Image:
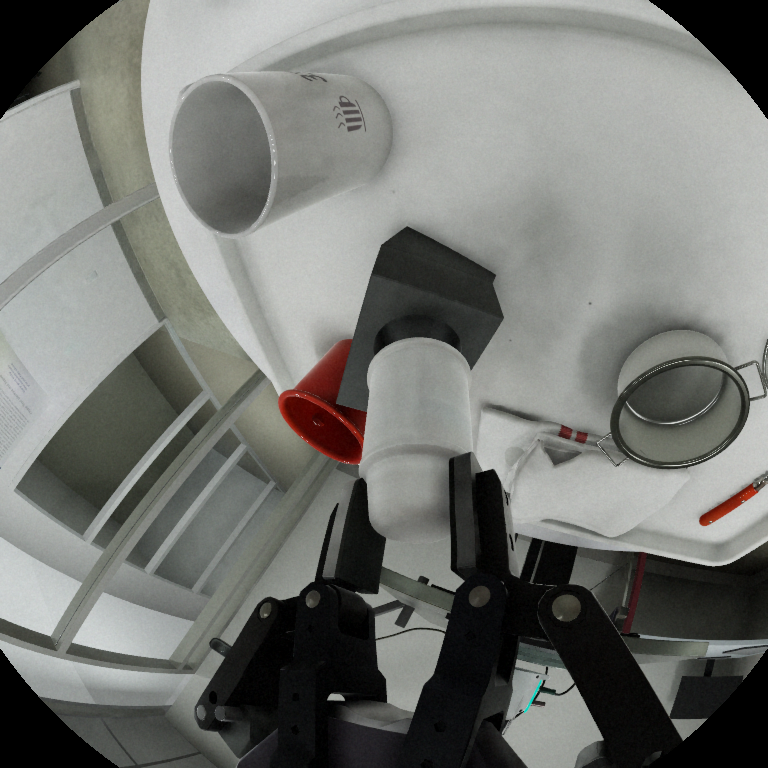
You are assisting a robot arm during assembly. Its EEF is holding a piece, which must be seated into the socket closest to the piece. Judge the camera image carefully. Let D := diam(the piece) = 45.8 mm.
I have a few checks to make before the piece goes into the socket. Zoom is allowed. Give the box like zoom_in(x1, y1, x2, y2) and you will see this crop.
zoom_in(260, 180, 640, 560)
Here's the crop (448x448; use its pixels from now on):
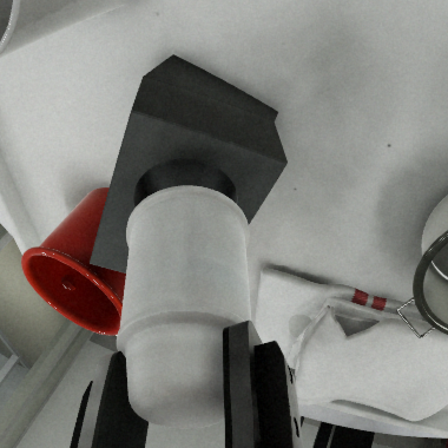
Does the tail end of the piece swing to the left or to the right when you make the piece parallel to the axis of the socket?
Left
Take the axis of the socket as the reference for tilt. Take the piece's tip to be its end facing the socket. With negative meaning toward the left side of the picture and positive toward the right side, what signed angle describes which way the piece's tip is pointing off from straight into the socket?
-2°
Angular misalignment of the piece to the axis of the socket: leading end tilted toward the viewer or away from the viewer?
Away
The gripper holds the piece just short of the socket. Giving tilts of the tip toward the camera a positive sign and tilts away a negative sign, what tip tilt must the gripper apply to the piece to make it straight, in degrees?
+3°
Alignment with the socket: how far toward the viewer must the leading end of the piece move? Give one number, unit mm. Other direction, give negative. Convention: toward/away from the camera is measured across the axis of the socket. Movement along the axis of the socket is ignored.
-11
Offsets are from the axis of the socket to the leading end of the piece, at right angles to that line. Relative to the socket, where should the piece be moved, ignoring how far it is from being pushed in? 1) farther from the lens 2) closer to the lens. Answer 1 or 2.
1
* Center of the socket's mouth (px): (185, 202)
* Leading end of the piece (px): (187, 235)
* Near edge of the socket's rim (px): (187, 158)
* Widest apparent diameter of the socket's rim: 104 px
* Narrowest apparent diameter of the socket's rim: 80 px
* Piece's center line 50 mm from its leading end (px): (185, 352)
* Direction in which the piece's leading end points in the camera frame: [0.09, -0.68, 0.73]
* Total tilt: 3°
